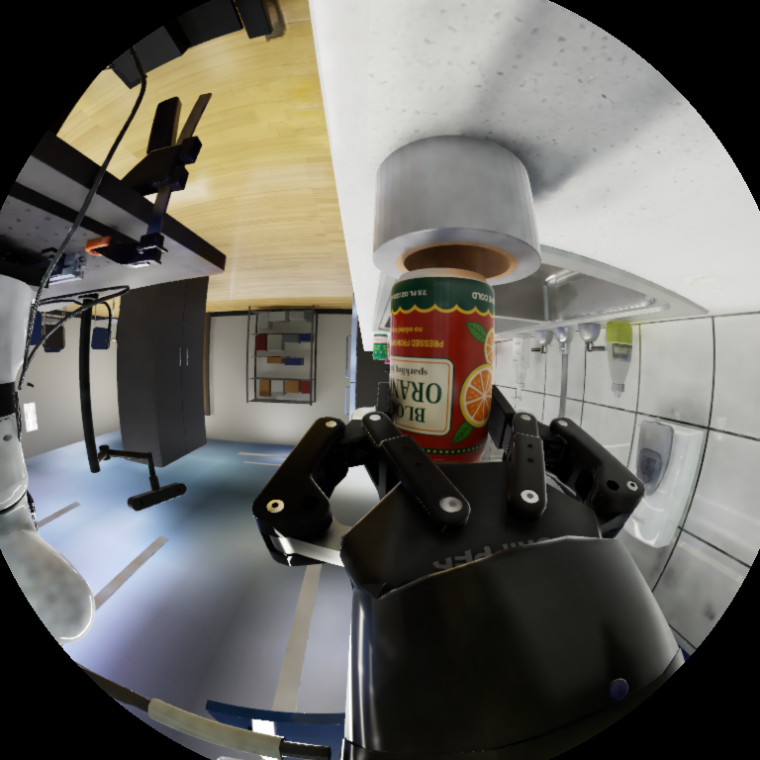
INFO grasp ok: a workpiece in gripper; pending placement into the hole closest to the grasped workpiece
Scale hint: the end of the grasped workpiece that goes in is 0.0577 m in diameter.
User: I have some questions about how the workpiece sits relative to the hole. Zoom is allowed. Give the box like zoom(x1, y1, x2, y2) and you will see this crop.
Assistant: zoom(230, 110, 630, 510)
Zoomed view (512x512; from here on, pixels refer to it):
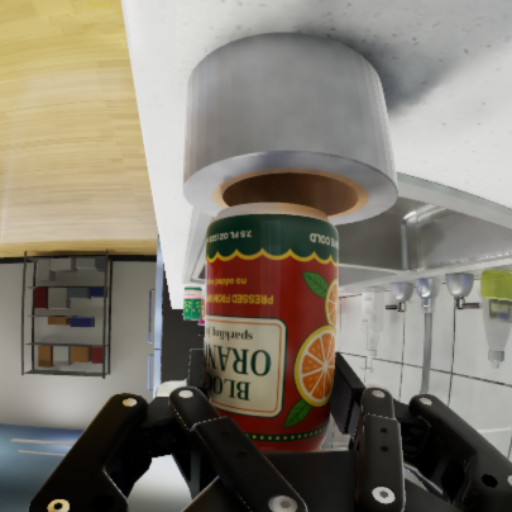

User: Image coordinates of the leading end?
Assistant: (272, 215)

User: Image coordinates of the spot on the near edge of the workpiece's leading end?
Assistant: (270, 200)

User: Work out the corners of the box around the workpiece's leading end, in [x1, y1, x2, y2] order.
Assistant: [216, 200, 327, 226]

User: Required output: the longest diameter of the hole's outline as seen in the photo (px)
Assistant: 136 px

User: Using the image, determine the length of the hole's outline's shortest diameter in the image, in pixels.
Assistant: 46 px

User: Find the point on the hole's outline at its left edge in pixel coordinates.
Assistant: (223, 200)

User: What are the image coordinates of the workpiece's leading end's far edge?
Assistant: (273, 226)

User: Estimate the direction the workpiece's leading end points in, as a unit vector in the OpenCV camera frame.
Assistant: [0.02, -0.99, -0.12]

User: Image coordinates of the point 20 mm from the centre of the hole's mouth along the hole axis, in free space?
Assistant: (291, 241)

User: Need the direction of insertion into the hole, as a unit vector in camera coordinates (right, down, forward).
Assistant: [0.03, -1.00, -0.06]

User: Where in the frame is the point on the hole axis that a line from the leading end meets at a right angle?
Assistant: (291, 220)

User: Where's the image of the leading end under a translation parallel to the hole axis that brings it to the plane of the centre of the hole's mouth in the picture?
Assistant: (271, 194)

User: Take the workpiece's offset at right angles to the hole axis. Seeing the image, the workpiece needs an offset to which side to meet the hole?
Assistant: The right

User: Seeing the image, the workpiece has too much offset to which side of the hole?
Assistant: The left

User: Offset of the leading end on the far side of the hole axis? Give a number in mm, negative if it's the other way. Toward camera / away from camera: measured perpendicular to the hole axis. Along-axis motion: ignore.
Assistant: -6.7

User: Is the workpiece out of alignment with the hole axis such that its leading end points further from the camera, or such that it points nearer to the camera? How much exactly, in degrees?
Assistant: Nearer, 3.6°

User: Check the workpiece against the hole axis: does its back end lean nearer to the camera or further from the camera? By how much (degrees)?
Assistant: Further, 3.6°
